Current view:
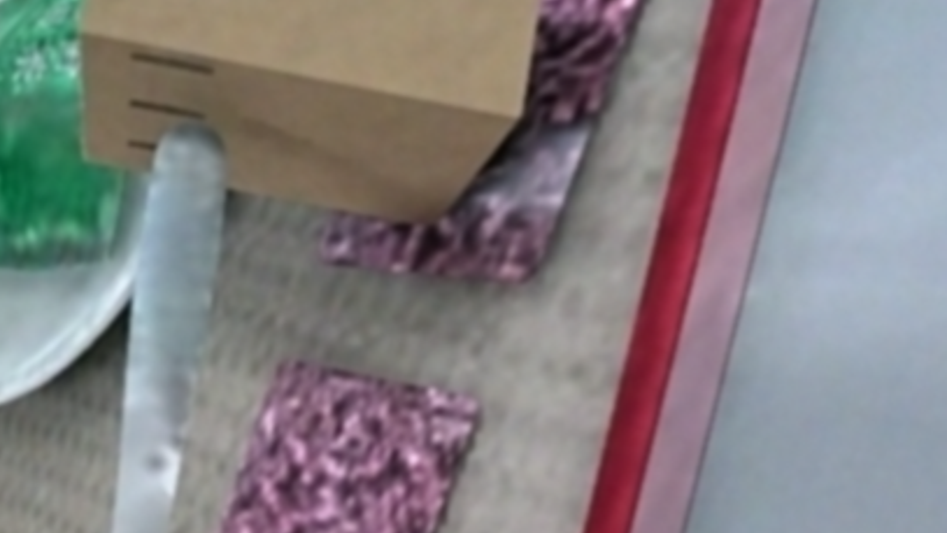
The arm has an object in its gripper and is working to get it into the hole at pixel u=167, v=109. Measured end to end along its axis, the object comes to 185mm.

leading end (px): (196, 123)
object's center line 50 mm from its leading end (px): (162, 367)
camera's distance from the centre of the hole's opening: 21.9 cm
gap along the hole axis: 5.7 mm
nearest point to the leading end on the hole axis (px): (162, 140)
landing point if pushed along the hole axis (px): (202, 91)

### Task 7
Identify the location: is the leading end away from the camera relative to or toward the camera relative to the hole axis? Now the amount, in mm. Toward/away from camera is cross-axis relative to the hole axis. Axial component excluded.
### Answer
toward, 8.3 mm

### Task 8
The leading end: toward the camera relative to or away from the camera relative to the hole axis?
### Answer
toward

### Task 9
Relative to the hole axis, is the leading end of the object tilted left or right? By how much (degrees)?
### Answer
left, 1°

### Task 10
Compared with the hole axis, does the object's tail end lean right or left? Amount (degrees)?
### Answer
right, 1°

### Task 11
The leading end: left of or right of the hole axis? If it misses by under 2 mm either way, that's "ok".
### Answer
right

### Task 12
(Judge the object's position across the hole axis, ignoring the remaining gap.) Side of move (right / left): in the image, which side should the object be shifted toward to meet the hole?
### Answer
Left

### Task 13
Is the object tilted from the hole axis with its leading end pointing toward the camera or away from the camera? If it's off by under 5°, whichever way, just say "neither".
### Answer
away

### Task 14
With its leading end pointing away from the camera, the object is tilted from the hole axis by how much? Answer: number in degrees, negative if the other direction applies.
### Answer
19
